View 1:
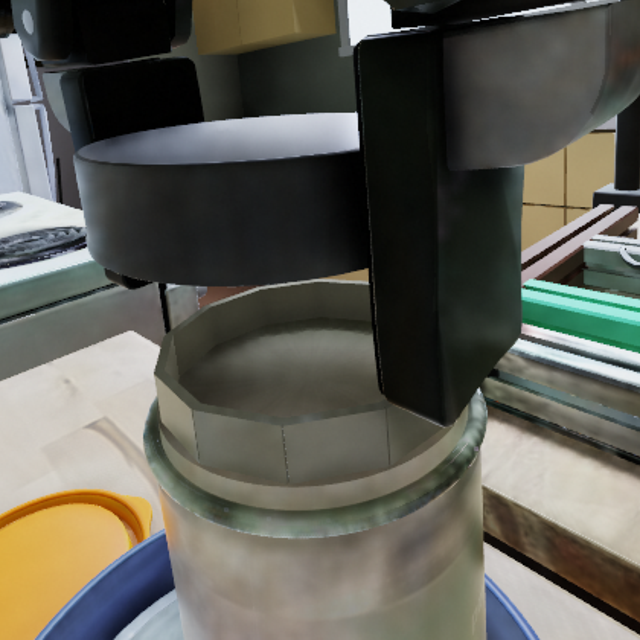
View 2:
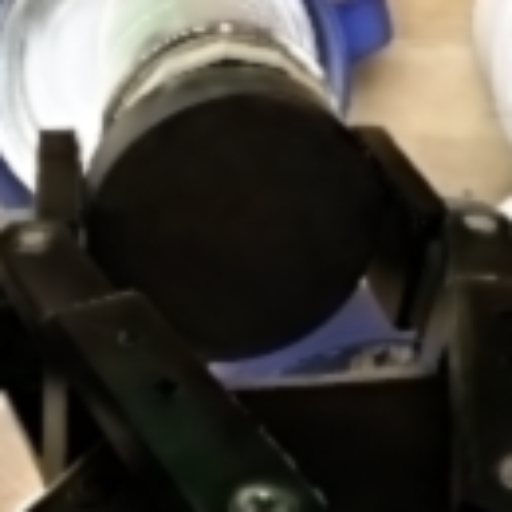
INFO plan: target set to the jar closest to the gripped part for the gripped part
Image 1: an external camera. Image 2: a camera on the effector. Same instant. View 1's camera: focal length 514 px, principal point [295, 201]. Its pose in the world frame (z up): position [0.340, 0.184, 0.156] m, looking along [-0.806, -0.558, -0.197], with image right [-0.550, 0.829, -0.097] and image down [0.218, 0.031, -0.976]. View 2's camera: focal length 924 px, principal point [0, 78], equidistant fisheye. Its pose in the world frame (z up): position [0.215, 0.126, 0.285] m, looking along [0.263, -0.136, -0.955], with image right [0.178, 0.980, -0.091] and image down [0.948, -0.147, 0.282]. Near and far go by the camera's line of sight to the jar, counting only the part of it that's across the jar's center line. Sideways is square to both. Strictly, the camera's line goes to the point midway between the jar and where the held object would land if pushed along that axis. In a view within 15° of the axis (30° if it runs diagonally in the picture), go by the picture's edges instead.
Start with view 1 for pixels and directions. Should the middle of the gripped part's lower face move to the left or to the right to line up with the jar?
right

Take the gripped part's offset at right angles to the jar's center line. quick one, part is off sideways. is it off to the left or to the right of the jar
to the left

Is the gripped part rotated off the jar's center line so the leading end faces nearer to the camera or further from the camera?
further

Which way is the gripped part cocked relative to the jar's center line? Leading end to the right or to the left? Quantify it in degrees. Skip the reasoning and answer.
left, 1.3 degrees

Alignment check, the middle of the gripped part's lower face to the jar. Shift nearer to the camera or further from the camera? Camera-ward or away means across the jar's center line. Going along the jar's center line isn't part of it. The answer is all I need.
nearer

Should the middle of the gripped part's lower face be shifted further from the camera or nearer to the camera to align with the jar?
nearer
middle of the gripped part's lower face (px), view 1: [271, 216]
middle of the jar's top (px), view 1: [305, 331]
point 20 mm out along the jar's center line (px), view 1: [292, 199]
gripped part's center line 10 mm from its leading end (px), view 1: [265, 147]
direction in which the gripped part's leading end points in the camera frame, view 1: [0.07, 0.97, 0.24]
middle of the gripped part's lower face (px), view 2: [224, 204]
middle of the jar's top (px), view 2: [230, 162]
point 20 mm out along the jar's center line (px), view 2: [247, 206]
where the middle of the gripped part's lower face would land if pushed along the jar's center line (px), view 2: [211, 166]
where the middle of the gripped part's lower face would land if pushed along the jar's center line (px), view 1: [283, 327]

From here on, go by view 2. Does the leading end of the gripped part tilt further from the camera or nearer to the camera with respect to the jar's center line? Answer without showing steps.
nearer

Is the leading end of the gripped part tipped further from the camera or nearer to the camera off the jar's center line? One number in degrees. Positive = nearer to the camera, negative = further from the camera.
+2.0
